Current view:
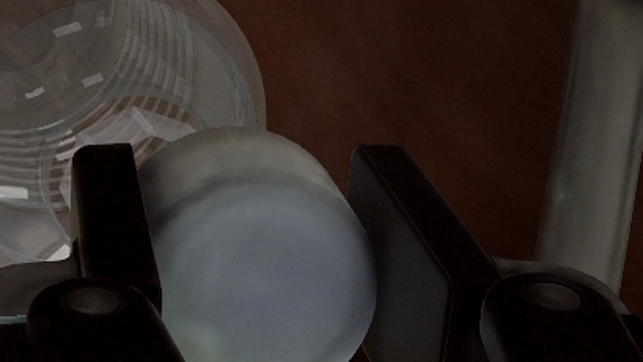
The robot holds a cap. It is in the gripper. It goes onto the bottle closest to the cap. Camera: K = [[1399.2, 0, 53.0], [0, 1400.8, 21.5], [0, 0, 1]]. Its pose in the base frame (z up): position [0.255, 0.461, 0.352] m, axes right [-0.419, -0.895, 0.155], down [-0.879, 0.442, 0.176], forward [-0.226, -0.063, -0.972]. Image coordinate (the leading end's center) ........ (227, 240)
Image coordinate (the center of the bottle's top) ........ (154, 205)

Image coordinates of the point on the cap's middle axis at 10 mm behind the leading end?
(242, 272)

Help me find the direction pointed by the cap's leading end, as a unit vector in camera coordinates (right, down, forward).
[-0.05, -0.22, 0.97]

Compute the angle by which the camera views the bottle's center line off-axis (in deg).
22.0

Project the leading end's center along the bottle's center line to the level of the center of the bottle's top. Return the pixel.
(160, 160)

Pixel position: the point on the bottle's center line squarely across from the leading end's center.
(220, 294)

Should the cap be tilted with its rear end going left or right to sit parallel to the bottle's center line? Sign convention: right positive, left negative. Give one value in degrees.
5.9

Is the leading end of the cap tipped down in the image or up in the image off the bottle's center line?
Up

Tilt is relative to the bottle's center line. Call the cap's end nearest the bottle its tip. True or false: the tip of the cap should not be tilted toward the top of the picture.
True

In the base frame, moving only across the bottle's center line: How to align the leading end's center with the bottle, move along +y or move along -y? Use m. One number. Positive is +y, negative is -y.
0.0037

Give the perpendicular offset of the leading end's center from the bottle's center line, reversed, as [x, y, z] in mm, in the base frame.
[-6.0, 3.7, 0.0]

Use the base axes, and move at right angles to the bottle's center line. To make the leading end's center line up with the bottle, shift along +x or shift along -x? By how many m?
0.0060 m -x

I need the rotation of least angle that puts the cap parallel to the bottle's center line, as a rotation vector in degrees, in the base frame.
[6, 0, 0]

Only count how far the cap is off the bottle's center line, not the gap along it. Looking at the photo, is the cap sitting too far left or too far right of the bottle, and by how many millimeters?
Too far right, 0.8 mm

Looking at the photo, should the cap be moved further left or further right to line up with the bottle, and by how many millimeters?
Further left, 0.8 mm

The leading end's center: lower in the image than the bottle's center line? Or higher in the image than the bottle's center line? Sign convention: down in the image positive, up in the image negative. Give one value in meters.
-0.0070
